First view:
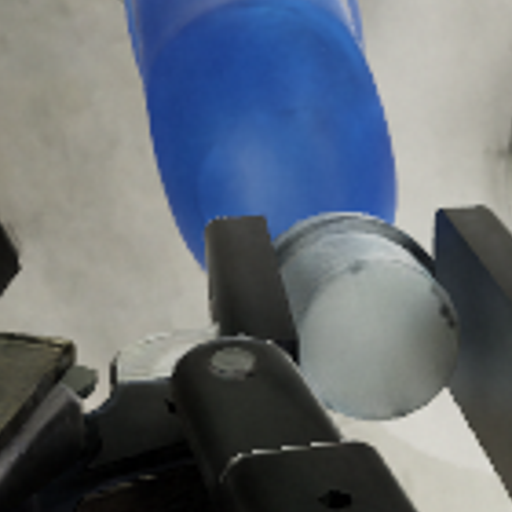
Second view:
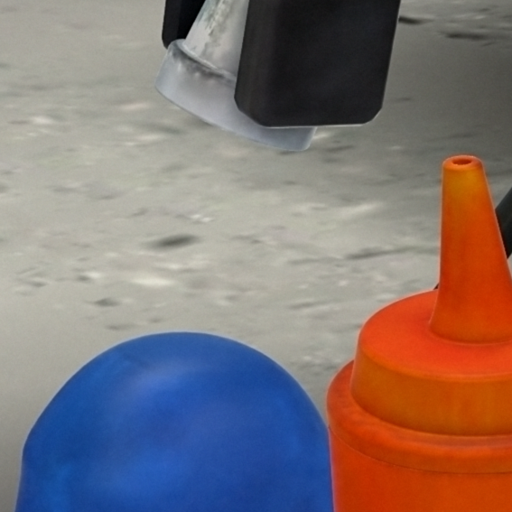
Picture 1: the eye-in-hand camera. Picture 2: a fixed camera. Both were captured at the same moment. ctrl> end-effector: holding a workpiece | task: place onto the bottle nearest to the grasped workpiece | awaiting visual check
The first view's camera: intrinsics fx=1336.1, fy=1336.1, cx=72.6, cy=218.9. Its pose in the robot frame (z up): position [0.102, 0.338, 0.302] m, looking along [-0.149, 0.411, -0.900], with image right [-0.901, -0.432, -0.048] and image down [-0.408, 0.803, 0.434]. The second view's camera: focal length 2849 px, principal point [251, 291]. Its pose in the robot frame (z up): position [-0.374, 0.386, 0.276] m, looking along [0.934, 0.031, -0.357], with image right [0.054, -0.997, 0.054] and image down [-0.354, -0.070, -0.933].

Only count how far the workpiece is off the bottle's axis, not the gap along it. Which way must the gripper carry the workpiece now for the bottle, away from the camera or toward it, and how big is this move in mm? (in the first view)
Away from the camera, 5.7 mm.
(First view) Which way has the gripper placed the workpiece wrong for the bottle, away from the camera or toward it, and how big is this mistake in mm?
Toward the camera, 5.7 mm.
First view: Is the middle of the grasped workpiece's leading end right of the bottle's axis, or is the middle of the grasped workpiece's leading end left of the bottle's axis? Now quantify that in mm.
right, 4.0 mm
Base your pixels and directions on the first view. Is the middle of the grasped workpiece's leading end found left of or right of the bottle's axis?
right
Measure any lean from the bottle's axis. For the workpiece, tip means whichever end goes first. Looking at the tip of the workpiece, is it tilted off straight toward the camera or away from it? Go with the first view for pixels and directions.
Away
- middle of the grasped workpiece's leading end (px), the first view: [339, 306]
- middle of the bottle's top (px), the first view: [290, 226]
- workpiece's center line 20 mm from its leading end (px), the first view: [371, 334]
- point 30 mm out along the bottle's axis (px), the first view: [311, 320]
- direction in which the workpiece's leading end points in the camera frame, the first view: [0.01, -0.10, 0.99]
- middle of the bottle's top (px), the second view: [174, 345]
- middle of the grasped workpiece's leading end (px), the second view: [230, 116]
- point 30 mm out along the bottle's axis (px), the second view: [182, 162]
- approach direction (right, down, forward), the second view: [-0.05, 0.93, 0.36]
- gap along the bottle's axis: 37.6 mm
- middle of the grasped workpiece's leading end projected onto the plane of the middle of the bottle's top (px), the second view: [218, 346]
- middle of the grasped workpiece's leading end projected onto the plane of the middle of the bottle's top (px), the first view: [307, 189]
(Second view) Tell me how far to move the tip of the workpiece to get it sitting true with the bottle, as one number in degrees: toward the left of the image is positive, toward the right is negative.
-19°
